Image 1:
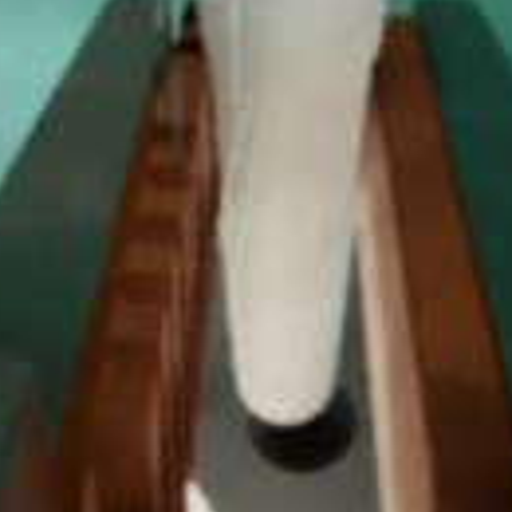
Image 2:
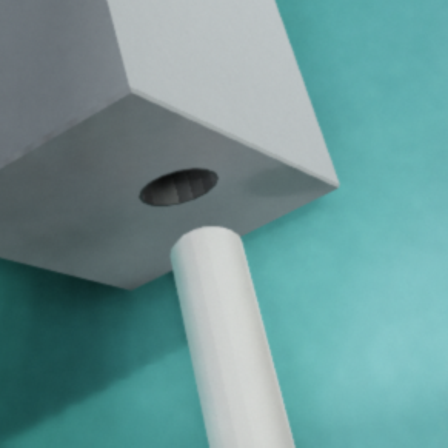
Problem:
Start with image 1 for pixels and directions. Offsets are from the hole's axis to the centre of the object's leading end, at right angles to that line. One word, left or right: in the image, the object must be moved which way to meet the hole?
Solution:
right
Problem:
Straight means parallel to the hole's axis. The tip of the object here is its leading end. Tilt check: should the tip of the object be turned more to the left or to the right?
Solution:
right
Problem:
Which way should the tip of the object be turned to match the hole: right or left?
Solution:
Right
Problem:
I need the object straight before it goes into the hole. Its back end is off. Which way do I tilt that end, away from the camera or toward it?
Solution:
Away from the camera.
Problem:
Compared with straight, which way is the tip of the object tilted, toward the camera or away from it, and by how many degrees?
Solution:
Away from the camera, 12°
